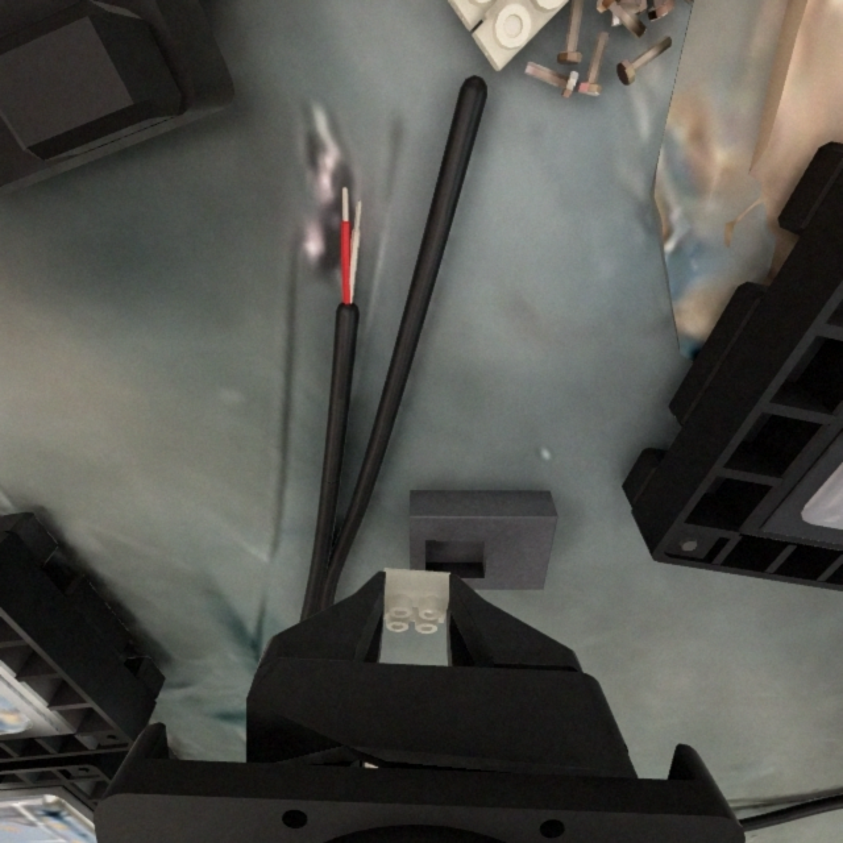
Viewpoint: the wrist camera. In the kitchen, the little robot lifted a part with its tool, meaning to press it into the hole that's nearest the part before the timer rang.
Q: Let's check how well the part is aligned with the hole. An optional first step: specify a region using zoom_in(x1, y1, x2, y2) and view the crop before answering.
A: zoom_in(290, 450, 540, 700)
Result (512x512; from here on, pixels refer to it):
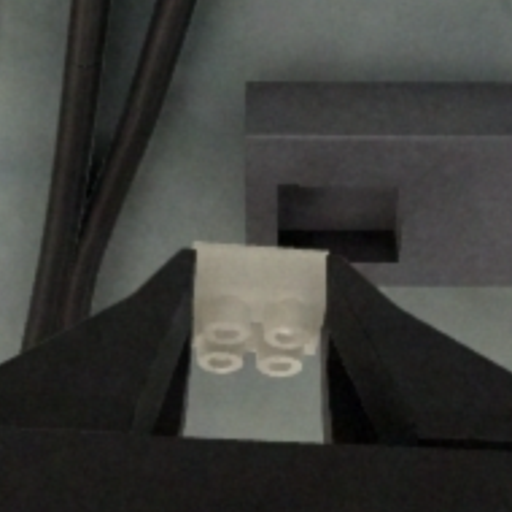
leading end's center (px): (255, 272)
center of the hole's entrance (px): (340, 225)
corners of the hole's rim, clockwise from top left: (278, 185), (406, 185), (398, 262), (277, 262)
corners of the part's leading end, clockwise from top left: (194, 237), (328, 247), (311, 304), (186, 295)
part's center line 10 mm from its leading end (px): (254, 325)
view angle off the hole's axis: 48 degrees
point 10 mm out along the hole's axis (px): (343, 265)
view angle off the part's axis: 61 degrees
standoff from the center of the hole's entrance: 18.8 mm
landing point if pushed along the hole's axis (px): (256, 193)
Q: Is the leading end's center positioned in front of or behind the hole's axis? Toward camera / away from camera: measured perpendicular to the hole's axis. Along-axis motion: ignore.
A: in front
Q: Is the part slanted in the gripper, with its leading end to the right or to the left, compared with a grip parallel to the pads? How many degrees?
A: left, 1 degree
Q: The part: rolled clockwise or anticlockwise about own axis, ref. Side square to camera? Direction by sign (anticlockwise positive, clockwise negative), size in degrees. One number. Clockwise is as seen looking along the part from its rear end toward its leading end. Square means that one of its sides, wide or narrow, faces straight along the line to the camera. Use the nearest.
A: -6
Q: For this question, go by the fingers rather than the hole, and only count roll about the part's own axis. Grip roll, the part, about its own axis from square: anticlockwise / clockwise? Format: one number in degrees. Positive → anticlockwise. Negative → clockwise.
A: -4
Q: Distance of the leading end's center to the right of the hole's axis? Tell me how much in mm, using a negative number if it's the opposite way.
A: -16.4
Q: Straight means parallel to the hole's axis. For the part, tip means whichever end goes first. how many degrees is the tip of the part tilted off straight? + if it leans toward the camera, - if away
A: +10°
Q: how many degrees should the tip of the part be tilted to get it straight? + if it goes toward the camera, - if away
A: -10°
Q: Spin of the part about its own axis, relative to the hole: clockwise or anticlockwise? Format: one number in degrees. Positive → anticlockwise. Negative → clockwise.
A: -7
